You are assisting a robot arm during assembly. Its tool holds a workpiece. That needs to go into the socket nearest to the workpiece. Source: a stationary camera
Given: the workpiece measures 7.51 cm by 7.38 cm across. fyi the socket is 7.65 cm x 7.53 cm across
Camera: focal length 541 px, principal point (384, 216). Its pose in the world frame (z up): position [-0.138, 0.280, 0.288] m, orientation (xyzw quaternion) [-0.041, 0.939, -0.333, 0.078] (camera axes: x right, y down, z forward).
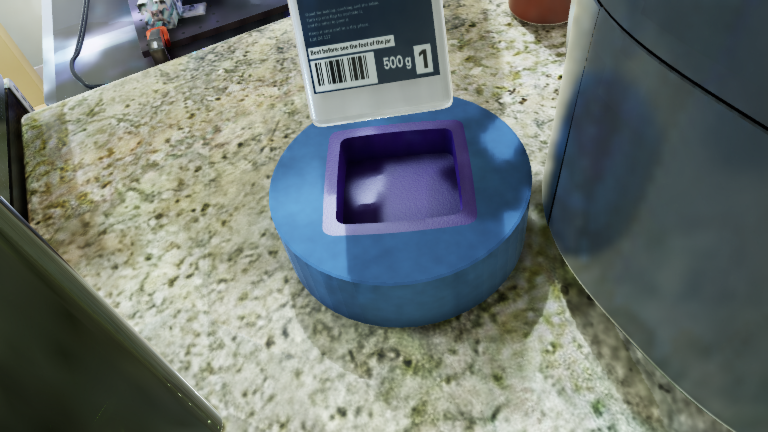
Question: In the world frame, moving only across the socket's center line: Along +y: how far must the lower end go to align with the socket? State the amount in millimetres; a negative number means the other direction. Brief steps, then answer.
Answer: Move right ≈ 1.3 mm, along [-0.98, -0.22, 0.00]
Move farther from the camera ≈ -5.2 mm, along [0.22, -0.98, 0.00]
y: 1.3 × -0.22 + -5.2 × -0.98 = 4.8 mm
=> 4.8
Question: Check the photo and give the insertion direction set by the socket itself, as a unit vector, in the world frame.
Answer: [0.00, 0.00, -1.00]
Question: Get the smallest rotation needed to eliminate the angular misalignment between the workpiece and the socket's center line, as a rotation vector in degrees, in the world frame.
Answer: [-31, -7, 0]
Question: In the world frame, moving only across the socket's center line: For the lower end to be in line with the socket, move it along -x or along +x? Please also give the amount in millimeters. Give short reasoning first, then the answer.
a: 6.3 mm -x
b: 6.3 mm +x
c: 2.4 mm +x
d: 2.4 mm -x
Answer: Move right ≈ 1.3 mm, along [-0.98, -0.22, 0.00]
Move farther from the camera ≈ -5.2 mm, along [0.22, -0.98, 0.00]
x: 1.3 × -0.98 + -5.2 × 0.22 = -2.4 mm
=> d
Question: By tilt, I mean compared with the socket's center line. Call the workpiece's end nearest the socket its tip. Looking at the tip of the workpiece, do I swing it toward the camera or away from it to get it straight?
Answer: Away
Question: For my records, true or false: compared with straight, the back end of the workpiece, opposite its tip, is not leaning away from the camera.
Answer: False
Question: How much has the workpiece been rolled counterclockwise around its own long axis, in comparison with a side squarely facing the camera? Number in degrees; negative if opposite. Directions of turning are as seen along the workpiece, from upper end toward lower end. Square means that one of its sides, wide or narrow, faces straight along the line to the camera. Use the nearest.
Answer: -4
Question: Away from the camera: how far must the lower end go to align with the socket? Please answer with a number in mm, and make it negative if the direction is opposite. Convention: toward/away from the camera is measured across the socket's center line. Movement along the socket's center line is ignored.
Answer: -5.2
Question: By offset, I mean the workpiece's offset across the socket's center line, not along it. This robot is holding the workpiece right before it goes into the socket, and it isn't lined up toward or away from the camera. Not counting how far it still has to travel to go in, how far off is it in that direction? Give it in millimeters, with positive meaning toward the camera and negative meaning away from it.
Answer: -5.2 mm
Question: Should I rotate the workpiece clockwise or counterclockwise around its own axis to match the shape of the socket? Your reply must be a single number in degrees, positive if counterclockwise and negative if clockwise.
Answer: -1
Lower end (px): (385, 109)
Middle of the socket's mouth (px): (397, 173)
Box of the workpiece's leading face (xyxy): [312, 92, 453, 129]
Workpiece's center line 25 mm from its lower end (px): (378, 63)
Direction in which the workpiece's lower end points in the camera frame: [0.15, 0.94, 0.31]
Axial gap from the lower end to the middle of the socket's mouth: 46.6 mm
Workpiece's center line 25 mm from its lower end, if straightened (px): (379, 71)
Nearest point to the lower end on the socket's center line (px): (388, 114)
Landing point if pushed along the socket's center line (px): (394, 167)
